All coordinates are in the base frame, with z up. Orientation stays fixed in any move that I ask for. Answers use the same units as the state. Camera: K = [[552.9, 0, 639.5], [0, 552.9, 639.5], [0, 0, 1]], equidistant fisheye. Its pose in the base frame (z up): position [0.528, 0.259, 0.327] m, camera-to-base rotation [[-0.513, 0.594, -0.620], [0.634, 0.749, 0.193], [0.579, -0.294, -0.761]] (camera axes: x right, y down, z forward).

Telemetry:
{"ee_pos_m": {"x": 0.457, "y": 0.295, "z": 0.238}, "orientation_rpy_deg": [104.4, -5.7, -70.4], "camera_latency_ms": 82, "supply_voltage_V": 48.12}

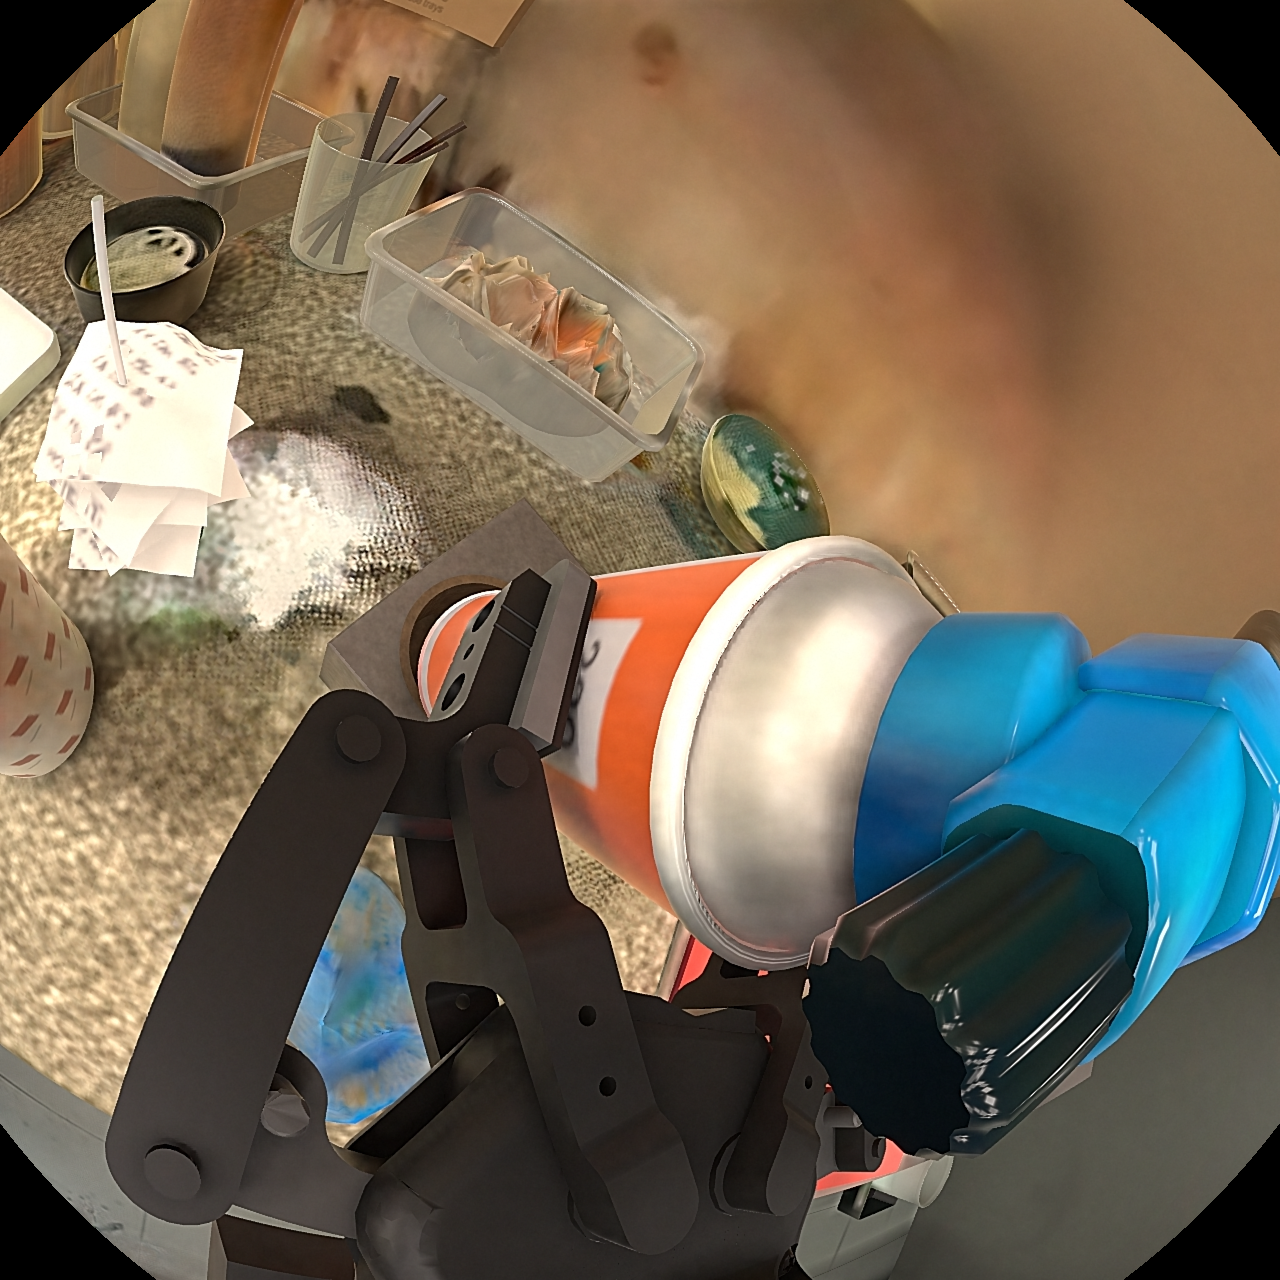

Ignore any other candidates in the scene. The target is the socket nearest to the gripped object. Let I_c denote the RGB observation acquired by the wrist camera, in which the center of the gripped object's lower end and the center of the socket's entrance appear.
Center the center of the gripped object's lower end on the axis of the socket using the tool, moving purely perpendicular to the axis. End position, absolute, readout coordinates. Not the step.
{"x": 0.448, "y": 0.286, "z": 0.238}
